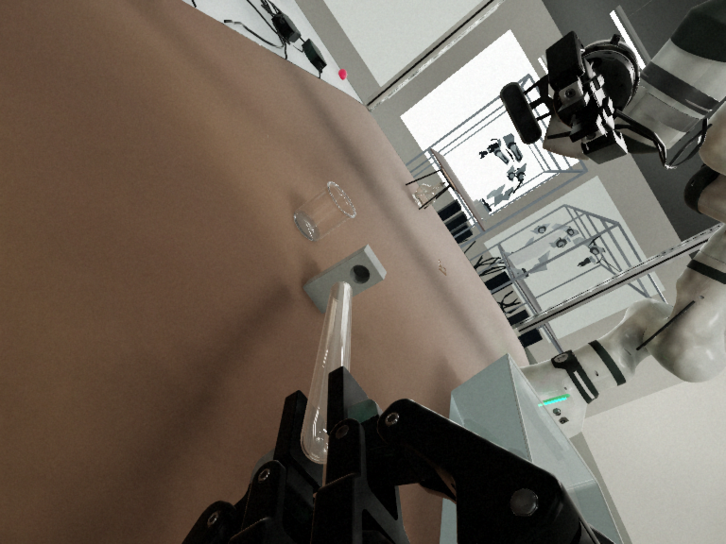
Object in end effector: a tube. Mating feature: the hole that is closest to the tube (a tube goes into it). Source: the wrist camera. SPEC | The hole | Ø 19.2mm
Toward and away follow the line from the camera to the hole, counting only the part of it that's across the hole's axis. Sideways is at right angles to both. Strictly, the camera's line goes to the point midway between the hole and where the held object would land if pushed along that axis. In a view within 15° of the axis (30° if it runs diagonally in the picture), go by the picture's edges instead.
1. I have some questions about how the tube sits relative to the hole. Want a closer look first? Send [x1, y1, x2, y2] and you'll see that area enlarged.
[290, 240, 400, 350]
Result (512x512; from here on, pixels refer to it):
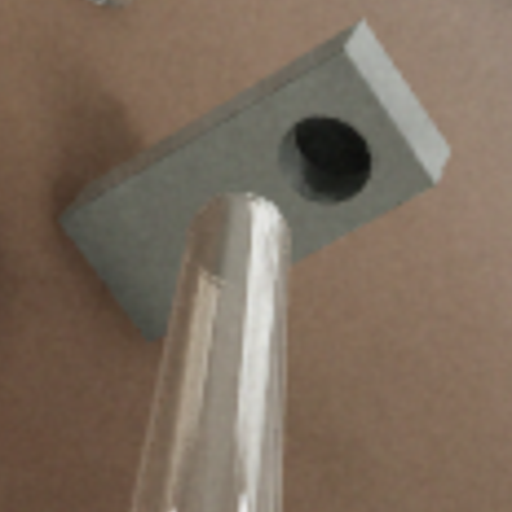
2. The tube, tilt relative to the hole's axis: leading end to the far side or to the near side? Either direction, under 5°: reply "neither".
far side
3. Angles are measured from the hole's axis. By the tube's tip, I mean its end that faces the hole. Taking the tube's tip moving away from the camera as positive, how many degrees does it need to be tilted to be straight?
-10°
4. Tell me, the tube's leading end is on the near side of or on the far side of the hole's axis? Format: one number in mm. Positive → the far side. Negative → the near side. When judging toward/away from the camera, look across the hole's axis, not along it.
-2
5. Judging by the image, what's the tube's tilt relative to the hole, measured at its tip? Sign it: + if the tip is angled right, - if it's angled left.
-8°
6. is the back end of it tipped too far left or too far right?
right
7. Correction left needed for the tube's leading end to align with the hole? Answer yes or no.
no
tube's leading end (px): [238, 240]
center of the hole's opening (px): [324, 160]
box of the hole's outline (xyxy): [278, 116, 371, 203]
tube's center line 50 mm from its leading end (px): [225, 349]
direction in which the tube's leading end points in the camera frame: [-0.02, -0.28, 0.96]
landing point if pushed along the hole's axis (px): [300, 136]
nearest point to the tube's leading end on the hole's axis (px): [266, 267]
